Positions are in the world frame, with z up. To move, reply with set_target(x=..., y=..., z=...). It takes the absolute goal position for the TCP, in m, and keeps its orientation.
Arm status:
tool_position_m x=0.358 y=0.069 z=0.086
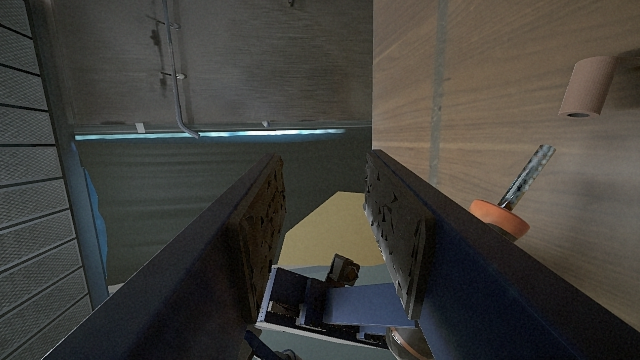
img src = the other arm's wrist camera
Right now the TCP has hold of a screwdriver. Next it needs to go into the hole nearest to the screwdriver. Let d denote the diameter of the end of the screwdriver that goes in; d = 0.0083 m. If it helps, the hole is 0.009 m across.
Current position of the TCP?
x=0.358 y=0.069 z=0.086
